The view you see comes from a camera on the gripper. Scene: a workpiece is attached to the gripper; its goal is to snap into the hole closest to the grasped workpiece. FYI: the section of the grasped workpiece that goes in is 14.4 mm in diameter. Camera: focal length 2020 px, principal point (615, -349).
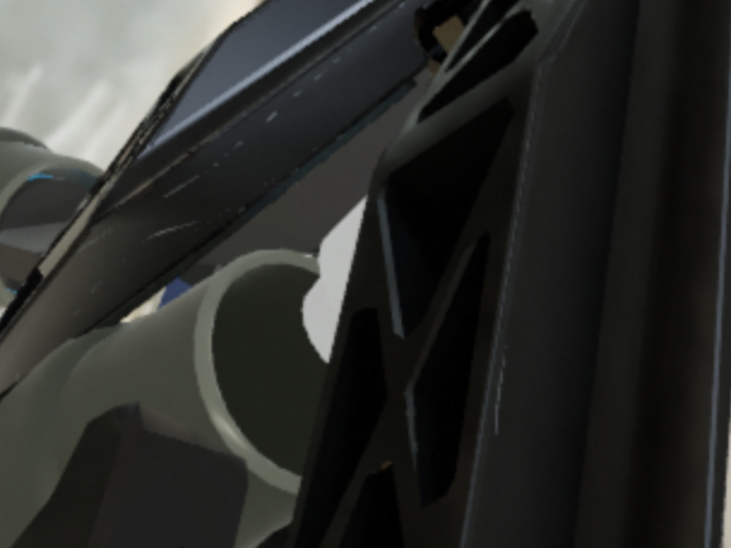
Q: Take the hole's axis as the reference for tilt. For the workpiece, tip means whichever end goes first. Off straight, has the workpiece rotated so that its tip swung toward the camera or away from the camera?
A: Toward the camera

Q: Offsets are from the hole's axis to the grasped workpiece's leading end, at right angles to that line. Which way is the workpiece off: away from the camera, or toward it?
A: away

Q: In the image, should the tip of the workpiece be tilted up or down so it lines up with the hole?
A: up

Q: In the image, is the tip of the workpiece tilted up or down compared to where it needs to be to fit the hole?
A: down
